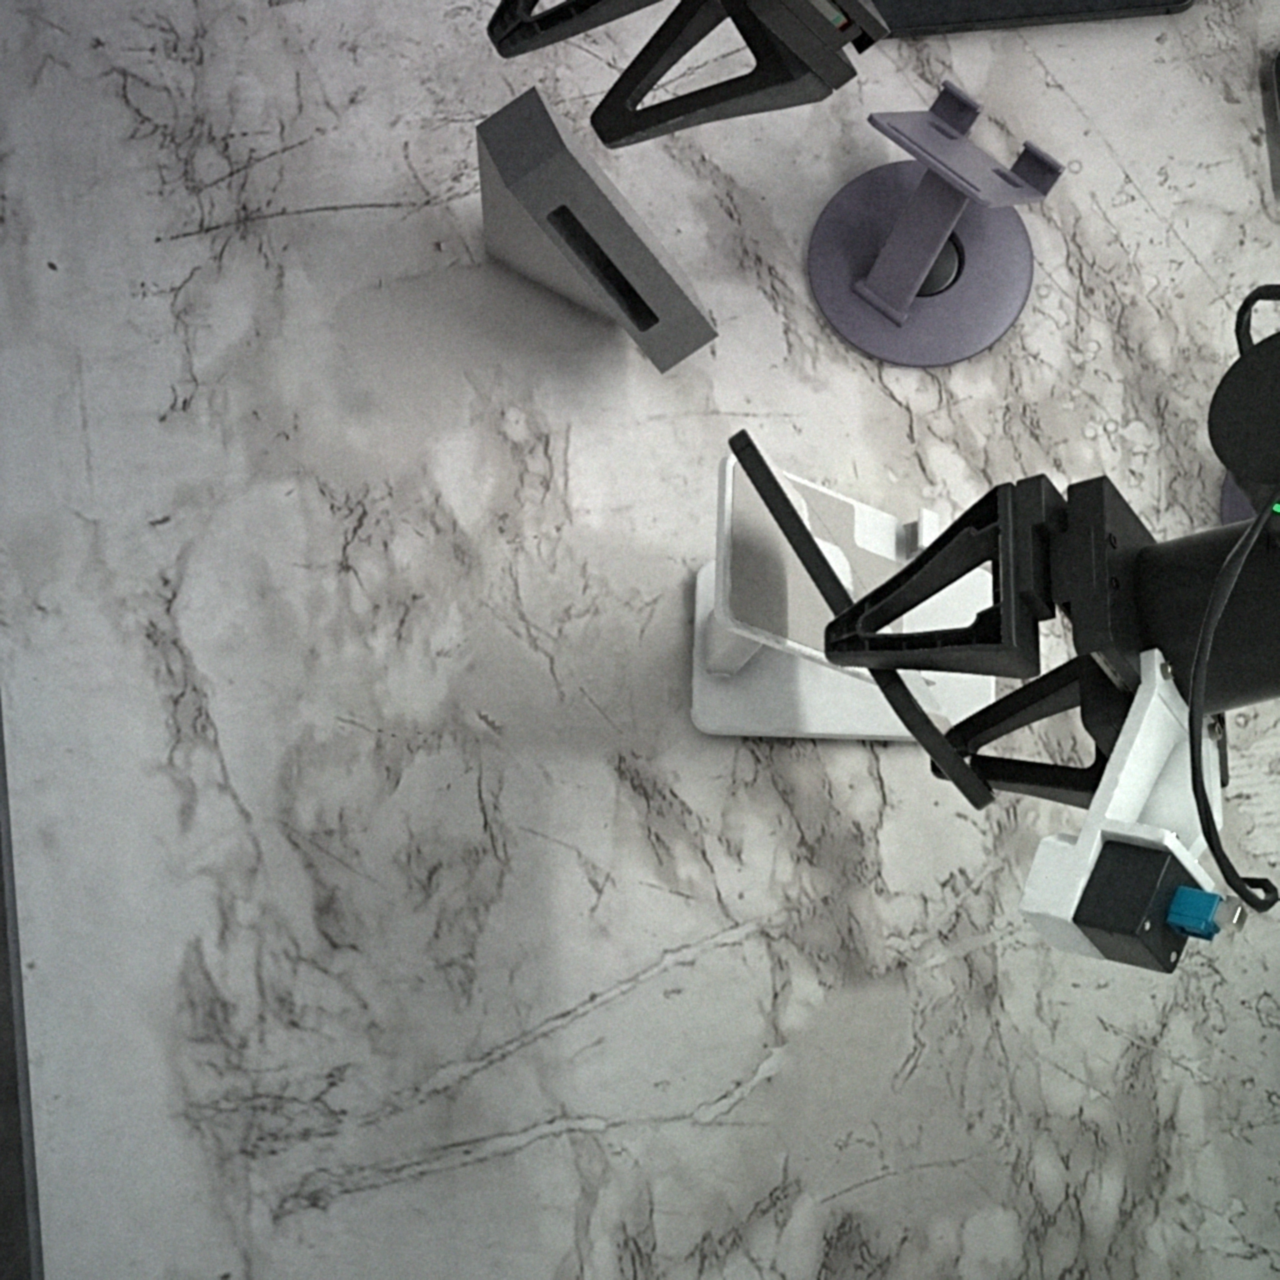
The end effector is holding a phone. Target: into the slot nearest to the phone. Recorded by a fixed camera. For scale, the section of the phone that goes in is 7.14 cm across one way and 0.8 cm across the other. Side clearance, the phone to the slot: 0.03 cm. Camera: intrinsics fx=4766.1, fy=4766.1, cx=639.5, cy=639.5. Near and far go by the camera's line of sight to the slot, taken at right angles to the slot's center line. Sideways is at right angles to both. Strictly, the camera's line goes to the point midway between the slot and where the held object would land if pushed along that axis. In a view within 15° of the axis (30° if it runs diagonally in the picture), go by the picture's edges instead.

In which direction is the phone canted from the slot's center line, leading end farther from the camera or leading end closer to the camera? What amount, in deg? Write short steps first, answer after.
If it were straight, the phone would be seen about 44° from end-on
It's seen about 48° from end-on
Its tail end leans 48 - 44 = 4° farther from the camera, so its leading end points closer to the camera
Answer: closer, 4°

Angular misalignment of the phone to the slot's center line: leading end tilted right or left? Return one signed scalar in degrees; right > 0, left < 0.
-3

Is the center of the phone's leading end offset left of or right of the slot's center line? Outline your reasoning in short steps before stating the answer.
Leading end at [771, 476], slot at [603, 269]
Gap along the axis ≈ 130.4 mm
Pushed straight in, it lands at [652, 252]
Its miss has a component of 51.7 px right
Scale that way ≈ 2.78 px/mm
Offset = 51.7 / 2.78 = 18.6 mm
Answer: right
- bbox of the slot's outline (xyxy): [548, 204, 657, 332]
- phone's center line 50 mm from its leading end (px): [830, 571]
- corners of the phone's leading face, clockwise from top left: [725, 438], [744, 424], [816, 513], [798, 526]
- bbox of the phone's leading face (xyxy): [725, 424, 816, 526]
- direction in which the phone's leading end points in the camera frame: [-0.38, -0.66, 0.65]
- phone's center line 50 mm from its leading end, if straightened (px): [820, 569]
